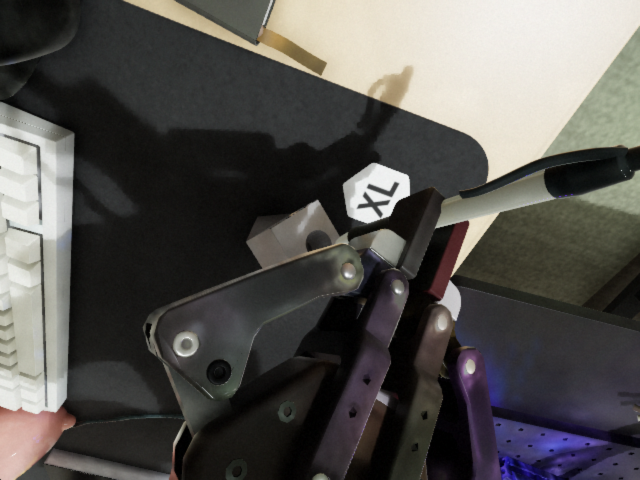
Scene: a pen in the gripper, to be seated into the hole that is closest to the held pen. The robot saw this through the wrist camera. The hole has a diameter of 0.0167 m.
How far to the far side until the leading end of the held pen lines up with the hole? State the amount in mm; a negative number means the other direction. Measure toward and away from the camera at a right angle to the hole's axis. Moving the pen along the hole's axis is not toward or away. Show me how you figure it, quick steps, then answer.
Leading end at (338, 242), hole at (319, 244)
Gap along the axis ≈ 1.9 mm
Pushed straight in, it lands at (336, 243)
Its miss has a component of 16.6 px to the far side
Scale that way ≈ 1.49 px/mm
Offset = 16.6 / 1.49 = 11.1 mm
Final answer: -11.1
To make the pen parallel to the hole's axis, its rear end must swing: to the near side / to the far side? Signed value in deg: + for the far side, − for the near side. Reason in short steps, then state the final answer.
If it were straight, the pen would be seen about 35° from end-on
It's seen about 34° from end-on
Its rear end leans 35 - 34 = 1° to the near side, so its leading end points to the far side
Final answer: 1
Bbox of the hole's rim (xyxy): [305, 230, 332, 259]
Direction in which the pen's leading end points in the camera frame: [-0.49, 0.16, 0.85]
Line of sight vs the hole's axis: 32°
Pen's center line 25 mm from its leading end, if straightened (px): (365, 233)
